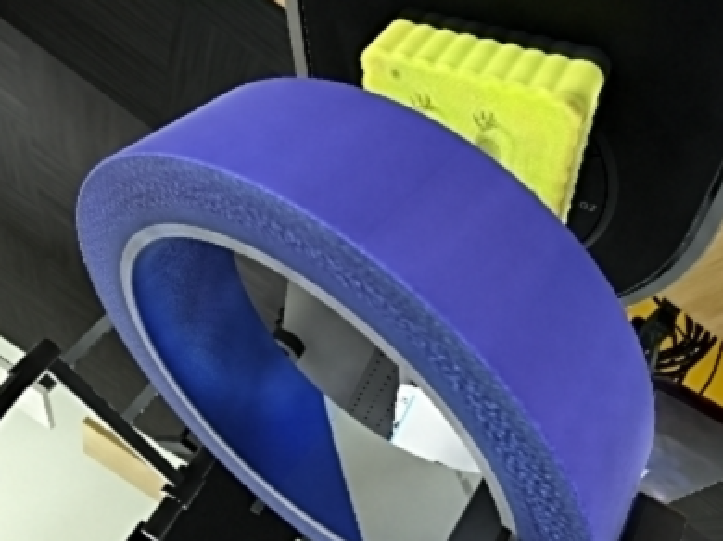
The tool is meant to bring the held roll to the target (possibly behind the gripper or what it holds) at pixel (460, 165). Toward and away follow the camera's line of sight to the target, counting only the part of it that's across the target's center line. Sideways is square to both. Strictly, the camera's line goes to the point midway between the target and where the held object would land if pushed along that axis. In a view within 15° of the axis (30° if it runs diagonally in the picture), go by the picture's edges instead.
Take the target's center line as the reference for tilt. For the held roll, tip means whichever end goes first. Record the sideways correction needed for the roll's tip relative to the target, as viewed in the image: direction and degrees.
Left, 8°

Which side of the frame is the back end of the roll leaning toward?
Left

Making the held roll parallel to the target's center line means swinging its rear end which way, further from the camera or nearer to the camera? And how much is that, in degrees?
Further, 2°

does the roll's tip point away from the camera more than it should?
yes

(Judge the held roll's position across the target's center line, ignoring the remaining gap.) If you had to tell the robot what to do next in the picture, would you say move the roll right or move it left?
I'd say move it left.

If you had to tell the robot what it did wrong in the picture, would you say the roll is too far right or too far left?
I'd say it's too far right.

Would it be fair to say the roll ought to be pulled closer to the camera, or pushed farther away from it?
pulled

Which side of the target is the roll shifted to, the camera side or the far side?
The far side, 4.3 mm.

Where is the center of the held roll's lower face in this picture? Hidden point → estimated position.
(378, 333)

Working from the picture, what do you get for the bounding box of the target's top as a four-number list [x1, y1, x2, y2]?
[357, 43, 592, 270]

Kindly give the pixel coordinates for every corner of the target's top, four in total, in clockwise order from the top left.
(357, 43), (592, 100), (549, 270), (370, 210)

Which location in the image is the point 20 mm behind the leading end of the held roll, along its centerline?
(312, 408)

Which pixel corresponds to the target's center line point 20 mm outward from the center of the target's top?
(425, 220)

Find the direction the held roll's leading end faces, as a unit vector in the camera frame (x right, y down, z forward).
[0.54, -0.56, 0.63]

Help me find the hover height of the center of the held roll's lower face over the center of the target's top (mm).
46.8 mm

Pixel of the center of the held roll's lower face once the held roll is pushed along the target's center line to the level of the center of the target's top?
(468, 186)

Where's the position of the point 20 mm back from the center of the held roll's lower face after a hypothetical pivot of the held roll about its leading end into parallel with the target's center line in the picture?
(325, 420)

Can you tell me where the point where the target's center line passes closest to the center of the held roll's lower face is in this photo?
(365, 311)
